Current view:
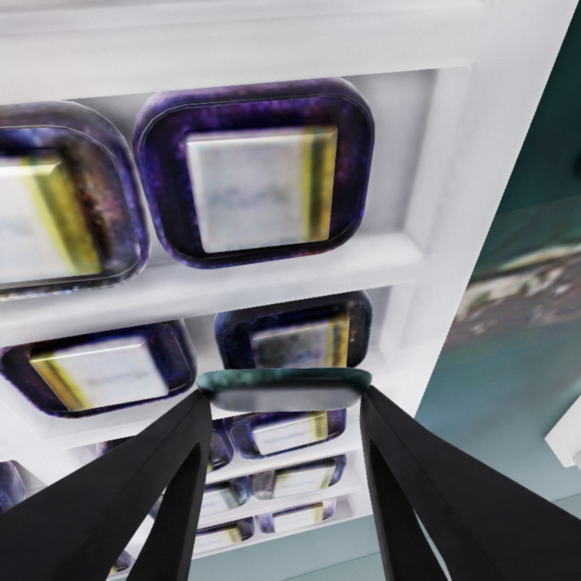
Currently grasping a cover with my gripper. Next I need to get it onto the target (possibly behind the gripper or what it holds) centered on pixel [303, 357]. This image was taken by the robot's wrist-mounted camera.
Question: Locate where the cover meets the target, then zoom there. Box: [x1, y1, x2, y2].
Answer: [110, 250, 410, 550]
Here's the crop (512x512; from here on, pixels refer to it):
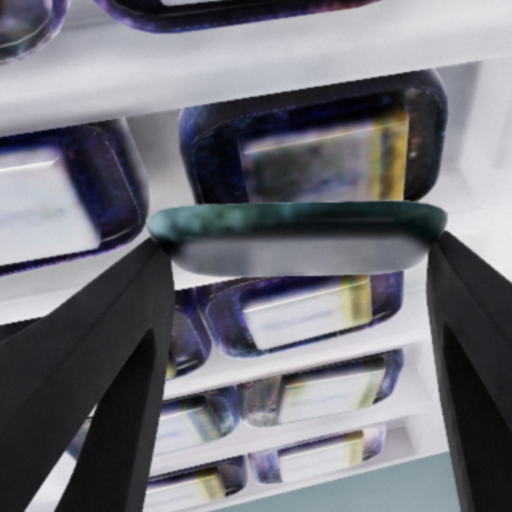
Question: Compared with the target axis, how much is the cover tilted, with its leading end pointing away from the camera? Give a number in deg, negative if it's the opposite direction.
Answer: -18
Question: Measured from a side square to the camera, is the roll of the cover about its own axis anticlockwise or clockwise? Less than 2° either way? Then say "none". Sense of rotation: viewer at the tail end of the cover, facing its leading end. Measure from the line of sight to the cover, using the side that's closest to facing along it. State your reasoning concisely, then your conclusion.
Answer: Across its leading end, its midline runs from (159, 237) to (438, 231)
Square to the camera, that would run from (158, 236) to (437, 231)
So it's rolled about 1° anticlockwise
Answer: none
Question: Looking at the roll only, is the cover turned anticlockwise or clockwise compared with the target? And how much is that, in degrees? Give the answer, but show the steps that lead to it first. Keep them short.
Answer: Across its leading end, its midline runs from (159, 237) to (438, 231)
Matched to the target, that would run from (159, 237) to (438, 231)
So it's rolled about 0°
Answer: 0°
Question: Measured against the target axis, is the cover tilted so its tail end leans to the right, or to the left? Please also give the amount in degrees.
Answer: 13° left
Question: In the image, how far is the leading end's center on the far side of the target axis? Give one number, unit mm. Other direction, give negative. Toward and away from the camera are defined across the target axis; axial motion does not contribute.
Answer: -2.1
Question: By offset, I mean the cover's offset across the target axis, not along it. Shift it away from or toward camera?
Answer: Away
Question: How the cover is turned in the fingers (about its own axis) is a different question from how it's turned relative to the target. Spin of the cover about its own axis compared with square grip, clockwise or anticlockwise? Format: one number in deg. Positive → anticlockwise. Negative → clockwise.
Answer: 0
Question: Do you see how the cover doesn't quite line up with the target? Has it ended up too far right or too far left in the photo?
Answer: It's ended up too far left.
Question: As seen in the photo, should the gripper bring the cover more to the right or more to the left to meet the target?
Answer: It should bring it more to the right.
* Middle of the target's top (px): (329, 184)
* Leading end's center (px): (298, 234)
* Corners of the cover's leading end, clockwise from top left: (131, 205), (459, 198), (421, 255), (179, 260)
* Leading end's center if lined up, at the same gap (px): (343, 228)
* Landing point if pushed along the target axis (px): (287, 188)
